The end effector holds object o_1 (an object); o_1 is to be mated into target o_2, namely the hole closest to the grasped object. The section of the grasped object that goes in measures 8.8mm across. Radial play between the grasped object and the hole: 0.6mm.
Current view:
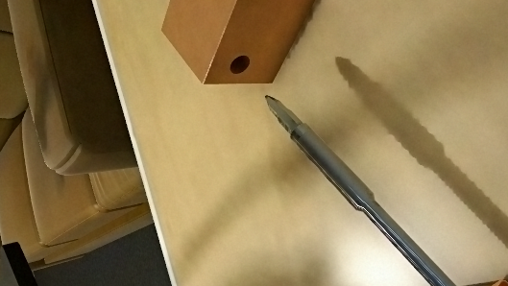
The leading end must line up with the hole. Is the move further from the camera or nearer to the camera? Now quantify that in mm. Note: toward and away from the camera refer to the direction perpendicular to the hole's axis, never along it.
1.7 mm further
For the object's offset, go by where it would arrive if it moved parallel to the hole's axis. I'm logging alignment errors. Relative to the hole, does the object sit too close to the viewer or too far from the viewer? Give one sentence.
It sits too close to the viewer.
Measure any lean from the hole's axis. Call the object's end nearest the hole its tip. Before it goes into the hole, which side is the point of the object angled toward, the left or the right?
It's angled toward the left.
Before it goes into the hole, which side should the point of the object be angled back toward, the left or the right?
It should be angled back toward the right.
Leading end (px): (266, 96)
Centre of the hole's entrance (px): (239, 64)
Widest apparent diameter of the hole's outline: 22 px
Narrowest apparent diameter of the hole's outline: 15 px
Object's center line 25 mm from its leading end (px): (303, 136)
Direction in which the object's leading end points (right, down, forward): [-0.63, -0.66, 0.40]
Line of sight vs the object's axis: 57°
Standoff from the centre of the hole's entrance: 22.7 mm
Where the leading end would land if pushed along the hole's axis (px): (237, 63)
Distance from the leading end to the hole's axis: 1.7 mm
